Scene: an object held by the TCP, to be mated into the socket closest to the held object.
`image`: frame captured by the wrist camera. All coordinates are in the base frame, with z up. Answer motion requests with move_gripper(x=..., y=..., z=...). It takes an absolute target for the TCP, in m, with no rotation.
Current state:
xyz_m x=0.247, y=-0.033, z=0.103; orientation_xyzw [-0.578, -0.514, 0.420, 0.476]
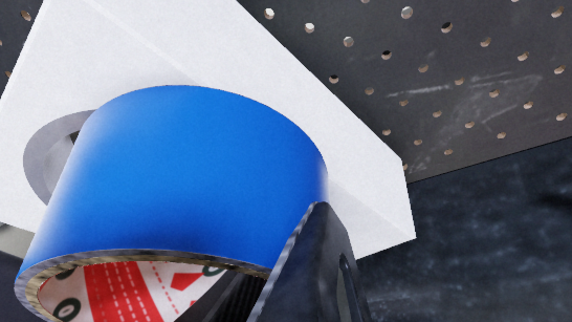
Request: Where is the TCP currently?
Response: x=0.247, y=-0.033, z=0.103
